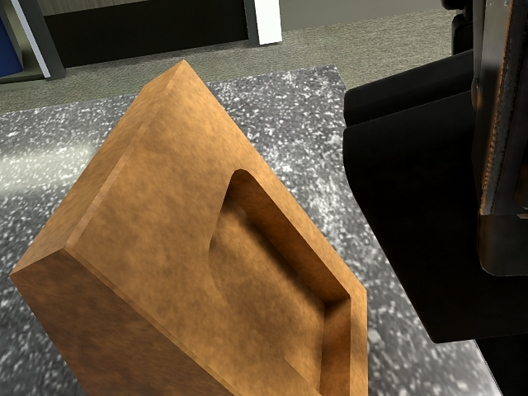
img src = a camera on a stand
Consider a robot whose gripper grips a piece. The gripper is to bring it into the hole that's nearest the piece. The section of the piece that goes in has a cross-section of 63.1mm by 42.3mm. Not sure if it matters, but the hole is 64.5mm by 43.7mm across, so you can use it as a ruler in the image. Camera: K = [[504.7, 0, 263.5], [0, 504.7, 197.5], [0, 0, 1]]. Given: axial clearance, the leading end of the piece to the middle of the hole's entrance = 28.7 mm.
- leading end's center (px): (386, 213)
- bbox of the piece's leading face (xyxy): [338, 81, 431, 346]
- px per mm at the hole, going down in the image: 3.7
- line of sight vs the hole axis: 62.2°
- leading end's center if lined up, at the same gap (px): (390, 254)
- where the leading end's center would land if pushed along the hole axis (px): (297, 248)
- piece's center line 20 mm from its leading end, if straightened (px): (460, 185)
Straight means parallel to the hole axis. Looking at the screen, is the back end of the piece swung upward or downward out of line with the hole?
downward
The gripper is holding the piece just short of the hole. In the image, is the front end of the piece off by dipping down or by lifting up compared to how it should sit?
up
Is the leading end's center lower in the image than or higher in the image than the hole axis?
higher
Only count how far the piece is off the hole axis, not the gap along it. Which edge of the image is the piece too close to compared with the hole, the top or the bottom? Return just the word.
top
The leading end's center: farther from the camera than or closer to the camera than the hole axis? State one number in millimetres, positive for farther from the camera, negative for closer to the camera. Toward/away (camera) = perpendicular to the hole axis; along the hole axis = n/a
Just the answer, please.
11
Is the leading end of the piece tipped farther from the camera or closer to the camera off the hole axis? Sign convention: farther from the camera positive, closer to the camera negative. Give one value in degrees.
-4.2
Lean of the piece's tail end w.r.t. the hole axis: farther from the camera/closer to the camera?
farther
